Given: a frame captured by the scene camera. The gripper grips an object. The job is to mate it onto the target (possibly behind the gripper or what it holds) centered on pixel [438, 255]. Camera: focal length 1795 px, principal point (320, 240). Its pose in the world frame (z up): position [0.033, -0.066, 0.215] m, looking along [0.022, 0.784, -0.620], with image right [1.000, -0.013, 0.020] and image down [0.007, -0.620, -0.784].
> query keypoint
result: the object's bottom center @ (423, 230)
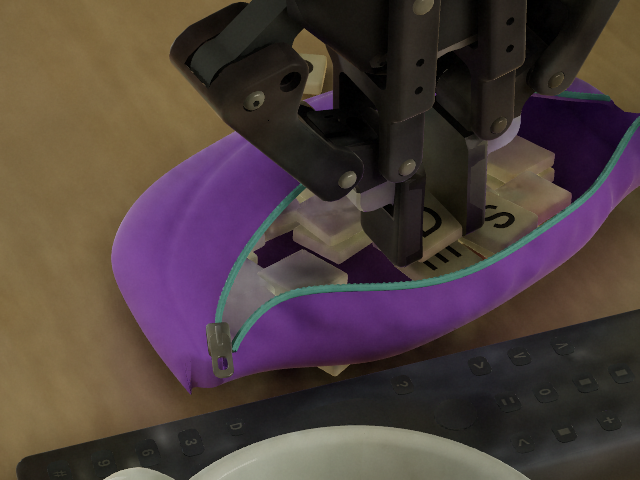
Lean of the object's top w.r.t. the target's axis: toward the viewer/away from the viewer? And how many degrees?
Toward, 9°
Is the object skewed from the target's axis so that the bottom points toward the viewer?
No
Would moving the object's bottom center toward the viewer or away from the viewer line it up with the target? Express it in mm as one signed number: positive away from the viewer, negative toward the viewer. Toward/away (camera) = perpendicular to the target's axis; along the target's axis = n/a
-5.7
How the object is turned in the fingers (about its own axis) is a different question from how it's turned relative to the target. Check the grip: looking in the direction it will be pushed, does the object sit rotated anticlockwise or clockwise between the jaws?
It sits rotated anticlockwise between the jaws.
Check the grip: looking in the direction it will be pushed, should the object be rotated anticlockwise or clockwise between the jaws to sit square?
It should be rotated clockwise between the jaws.
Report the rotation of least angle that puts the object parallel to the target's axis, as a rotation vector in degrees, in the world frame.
[-8, 3, 0]
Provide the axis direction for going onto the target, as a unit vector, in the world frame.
[0.00, 0.00, -1.00]
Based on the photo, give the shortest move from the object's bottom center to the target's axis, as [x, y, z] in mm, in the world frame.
[4.2, -6.2, 0.0]
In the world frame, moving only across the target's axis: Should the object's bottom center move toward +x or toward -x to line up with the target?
+x
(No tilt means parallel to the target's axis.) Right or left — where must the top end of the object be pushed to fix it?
It must be pushed to the right.
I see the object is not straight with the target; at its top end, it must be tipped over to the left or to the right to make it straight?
It must be tipped to the right.
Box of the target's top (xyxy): [391, 226, 486, 285]
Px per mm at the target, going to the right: 3.5
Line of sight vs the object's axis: 43°
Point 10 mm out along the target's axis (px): (440, 227)
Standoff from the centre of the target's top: 4.1 mm
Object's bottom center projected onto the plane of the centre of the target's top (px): (422, 241)
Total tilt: 9°
